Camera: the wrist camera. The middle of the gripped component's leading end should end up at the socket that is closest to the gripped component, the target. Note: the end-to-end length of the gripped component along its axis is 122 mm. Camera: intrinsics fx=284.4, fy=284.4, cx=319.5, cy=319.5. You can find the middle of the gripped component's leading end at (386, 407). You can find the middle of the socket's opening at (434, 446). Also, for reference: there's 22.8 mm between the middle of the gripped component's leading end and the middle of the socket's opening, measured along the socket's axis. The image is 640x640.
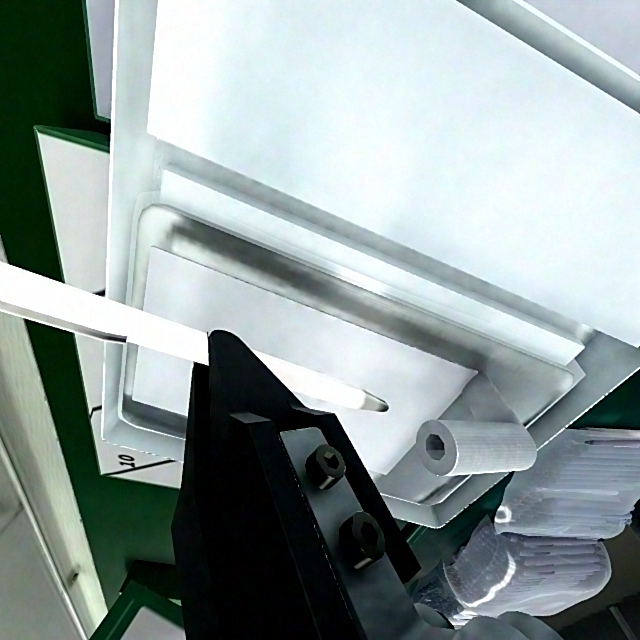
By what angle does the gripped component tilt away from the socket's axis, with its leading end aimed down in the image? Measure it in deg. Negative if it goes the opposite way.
10

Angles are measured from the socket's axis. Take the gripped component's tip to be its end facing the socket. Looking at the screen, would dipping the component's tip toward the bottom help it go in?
No

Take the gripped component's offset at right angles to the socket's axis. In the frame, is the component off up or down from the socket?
up

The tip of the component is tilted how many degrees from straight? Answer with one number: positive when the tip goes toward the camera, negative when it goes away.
-7°

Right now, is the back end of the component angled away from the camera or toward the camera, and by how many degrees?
Toward the camera, 7 degrees

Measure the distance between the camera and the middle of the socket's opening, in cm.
12.7 cm

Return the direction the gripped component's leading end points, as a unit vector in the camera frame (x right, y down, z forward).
[0.81, 0.37, 0.45]

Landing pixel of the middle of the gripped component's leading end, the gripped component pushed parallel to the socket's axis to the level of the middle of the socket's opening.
(431, 410)

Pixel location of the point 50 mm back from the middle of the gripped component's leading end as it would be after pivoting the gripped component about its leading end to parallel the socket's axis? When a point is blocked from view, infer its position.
(249, 399)
